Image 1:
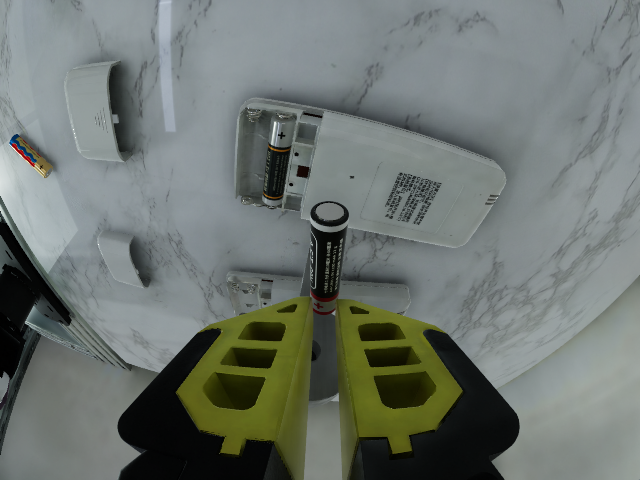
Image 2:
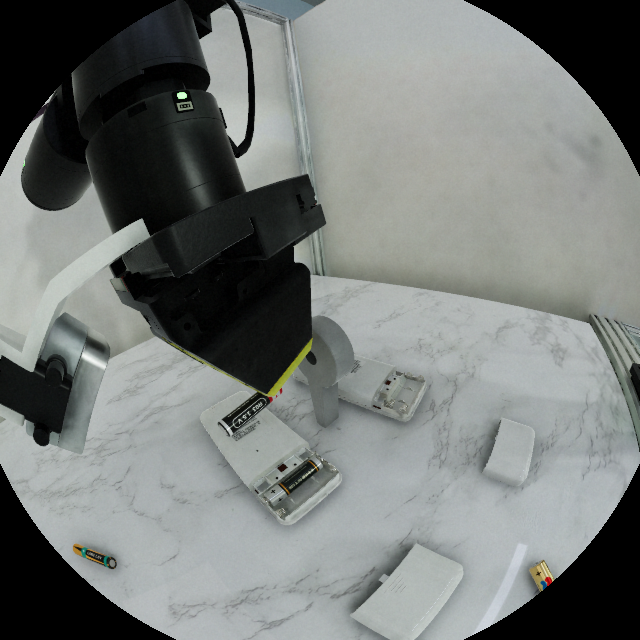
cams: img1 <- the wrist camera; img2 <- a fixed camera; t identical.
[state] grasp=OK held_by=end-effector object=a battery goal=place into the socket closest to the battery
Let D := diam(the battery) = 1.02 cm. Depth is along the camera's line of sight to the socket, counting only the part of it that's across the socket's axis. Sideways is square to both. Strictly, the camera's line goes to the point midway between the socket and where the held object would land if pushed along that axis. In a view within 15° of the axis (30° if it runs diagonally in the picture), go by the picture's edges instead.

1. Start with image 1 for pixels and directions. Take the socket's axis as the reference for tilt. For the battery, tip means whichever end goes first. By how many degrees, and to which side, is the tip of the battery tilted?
10° to the right
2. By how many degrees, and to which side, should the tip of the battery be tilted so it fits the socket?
10° to the left
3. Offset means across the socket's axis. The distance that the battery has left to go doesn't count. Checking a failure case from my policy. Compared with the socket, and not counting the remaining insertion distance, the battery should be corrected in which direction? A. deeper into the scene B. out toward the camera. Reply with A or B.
B
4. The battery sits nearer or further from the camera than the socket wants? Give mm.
Further, 5.9 mm.
